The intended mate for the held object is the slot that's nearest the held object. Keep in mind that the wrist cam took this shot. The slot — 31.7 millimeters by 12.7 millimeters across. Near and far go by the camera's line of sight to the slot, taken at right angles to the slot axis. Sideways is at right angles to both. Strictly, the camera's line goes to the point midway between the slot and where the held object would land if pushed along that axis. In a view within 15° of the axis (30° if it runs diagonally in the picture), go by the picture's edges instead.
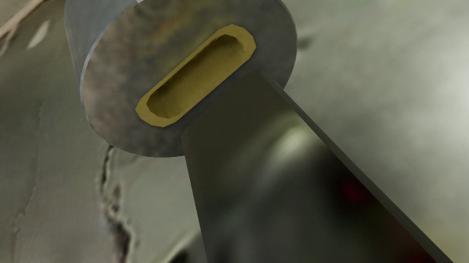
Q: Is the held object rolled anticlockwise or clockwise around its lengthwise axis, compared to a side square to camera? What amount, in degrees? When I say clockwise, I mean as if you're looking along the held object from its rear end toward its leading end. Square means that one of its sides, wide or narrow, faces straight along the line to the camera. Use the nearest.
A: 18° anticlockwise

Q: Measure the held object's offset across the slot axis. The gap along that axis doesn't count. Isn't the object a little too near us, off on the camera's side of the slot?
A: Yes

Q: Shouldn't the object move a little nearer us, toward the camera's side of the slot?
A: No

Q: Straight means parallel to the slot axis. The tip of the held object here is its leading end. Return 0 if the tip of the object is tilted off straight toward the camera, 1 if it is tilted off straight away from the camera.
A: 1

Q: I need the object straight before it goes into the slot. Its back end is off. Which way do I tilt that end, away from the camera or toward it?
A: Away from the camera.
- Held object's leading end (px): (228, 112)
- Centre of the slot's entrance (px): (196, 78)
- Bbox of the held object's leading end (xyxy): [180, 69, 275, 152]
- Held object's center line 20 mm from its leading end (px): (256, 166)
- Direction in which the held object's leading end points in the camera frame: [-0.26, -0.45, 0.85]
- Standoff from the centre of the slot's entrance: 17.0 mm
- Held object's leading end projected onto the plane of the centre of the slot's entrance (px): (205, 71)
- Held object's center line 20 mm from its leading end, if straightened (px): (262, 173)
